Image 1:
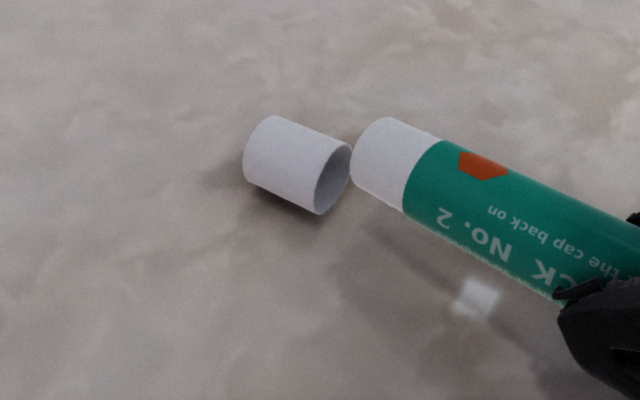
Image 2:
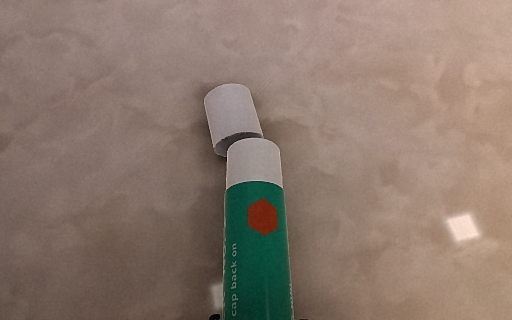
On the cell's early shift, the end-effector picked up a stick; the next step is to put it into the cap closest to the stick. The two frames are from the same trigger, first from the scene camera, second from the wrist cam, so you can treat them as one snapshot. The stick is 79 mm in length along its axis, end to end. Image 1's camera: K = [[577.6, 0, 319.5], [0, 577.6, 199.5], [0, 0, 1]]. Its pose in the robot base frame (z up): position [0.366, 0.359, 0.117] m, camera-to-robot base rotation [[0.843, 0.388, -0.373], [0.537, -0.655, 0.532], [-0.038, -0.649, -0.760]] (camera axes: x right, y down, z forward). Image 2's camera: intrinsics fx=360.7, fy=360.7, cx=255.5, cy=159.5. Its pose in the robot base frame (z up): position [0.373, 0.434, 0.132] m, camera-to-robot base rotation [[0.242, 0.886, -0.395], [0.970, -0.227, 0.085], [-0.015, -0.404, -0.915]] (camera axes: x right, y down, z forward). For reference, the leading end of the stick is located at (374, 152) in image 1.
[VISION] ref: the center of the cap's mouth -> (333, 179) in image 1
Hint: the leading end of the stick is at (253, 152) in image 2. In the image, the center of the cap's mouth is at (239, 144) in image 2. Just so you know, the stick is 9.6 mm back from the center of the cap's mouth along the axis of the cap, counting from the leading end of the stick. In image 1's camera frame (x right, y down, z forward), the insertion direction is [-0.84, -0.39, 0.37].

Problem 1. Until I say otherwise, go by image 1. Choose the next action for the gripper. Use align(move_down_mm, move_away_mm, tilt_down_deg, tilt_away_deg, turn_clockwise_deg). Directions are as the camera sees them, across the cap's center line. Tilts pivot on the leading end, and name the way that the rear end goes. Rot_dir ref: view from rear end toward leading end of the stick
align(10.0, 6.7, -5, 14, 0)

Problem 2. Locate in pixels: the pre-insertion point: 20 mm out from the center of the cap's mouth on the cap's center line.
(404, 211)

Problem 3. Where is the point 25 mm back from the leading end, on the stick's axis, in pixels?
(464, 198)

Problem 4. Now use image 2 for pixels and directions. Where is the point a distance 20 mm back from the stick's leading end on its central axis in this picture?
(254, 206)

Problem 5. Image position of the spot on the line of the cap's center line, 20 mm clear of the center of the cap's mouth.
(251, 193)

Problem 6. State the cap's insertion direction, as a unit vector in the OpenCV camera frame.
[-0.24, -0.89, 0.39]

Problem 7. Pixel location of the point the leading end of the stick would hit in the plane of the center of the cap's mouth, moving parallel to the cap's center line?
(246, 128)

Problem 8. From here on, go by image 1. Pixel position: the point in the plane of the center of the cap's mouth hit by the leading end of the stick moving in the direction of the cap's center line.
(339, 137)

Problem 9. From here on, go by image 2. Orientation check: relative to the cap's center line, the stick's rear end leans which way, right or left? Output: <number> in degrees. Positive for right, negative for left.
-12
